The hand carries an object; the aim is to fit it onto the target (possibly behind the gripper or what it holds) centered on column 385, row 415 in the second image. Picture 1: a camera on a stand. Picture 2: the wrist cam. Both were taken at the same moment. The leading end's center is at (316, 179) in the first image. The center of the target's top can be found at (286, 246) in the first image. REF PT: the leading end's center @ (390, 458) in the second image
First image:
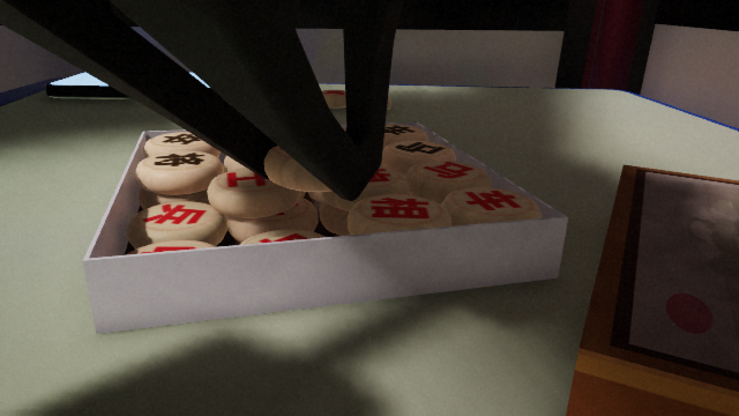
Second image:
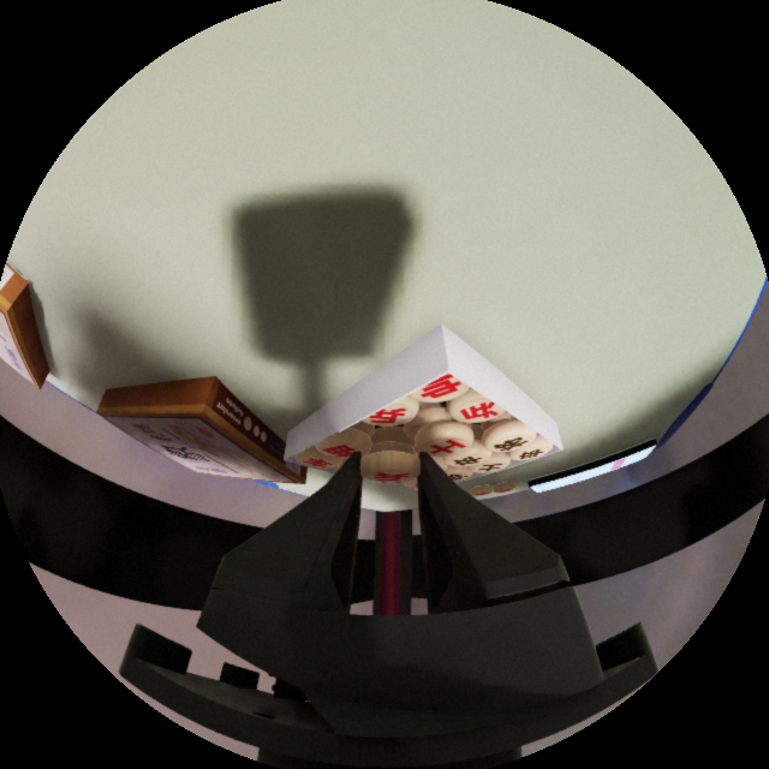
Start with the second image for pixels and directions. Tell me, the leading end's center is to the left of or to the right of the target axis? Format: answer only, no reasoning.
right
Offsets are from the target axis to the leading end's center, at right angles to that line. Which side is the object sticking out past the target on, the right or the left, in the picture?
right
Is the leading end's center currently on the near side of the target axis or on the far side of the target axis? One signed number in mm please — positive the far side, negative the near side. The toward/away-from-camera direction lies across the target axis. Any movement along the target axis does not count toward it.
14.6
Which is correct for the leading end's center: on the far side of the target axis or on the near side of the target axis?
far side
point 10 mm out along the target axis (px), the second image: (385, 438)
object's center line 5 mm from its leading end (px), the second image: (390, 469)
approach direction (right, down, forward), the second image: [0.01, -0.84, 0.55]
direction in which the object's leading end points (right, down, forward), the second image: [0.01, -0.85, 0.53]
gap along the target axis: 13.3 mm
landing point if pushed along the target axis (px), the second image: (390, 430)
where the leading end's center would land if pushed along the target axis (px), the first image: (317, 225)
